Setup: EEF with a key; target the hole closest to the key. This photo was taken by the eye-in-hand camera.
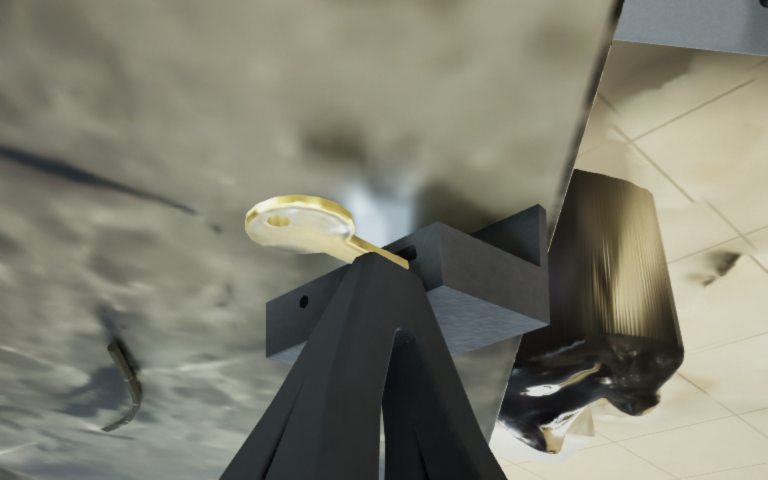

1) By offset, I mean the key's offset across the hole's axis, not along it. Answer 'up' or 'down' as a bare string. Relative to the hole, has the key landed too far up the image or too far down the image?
down
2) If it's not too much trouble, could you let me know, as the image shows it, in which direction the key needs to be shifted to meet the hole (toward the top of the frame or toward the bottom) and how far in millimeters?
Toward the top of the frame, 0.9 mm
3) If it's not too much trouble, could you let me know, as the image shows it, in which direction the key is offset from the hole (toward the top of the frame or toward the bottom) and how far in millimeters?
Toward the bottom of the frame, 0.9 mm
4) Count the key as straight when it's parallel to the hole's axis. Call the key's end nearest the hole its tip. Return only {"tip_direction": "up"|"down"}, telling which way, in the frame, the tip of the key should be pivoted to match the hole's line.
{"tip_direction": "up"}
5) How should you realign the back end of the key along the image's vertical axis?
Tilt it down
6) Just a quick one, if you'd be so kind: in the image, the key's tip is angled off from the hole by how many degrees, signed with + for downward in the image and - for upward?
+3°
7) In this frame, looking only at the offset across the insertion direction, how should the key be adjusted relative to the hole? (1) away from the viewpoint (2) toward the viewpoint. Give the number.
1
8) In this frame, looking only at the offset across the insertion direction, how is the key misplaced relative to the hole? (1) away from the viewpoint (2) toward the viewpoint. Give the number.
2
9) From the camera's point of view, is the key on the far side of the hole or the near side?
The near side
